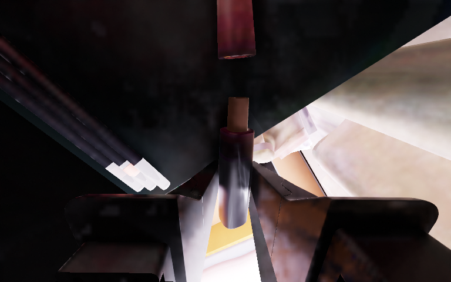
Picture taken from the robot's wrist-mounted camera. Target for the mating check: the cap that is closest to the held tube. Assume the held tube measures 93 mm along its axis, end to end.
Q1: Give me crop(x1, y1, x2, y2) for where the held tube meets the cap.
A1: crop(190, 40, 320, 170)
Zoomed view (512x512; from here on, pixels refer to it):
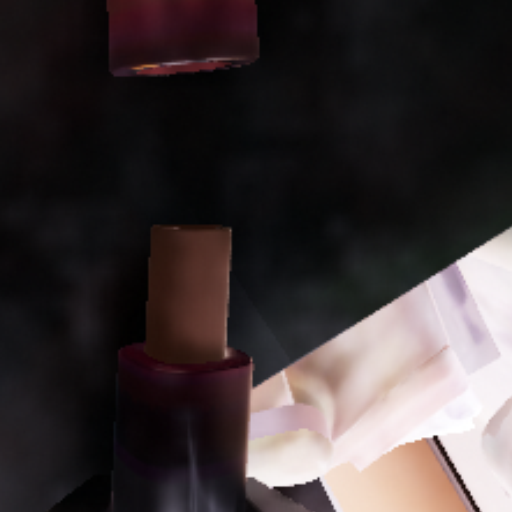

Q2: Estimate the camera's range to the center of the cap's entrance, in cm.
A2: 8.5 cm

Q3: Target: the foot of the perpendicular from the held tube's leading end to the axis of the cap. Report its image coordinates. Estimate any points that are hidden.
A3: (190, 226)

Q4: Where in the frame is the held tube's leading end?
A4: (191, 226)

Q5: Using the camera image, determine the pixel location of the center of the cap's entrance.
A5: (183, 68)

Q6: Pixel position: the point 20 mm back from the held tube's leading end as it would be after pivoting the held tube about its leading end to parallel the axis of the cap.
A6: (196, 355)

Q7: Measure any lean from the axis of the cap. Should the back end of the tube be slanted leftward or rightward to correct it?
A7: It should be slanted rightward.

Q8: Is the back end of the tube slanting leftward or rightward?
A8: It slants leftward.

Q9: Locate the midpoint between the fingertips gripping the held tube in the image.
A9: (164, 502)

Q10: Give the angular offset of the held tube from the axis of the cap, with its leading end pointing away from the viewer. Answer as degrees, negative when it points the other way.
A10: 5

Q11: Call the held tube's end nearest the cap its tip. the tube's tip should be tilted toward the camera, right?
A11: yes

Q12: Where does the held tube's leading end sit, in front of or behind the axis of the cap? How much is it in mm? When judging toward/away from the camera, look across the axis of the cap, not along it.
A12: Unclear from this view: somewhere between 5.0 mm in front and 8.0 mm behind. A closer look or another angle would help.

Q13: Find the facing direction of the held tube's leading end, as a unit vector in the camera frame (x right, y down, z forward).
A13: [0.02, -0.93, -0.36]

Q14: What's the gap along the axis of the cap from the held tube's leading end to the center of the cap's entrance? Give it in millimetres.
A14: 19.9 mm

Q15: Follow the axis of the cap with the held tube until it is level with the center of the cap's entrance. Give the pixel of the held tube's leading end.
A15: (184, 68)
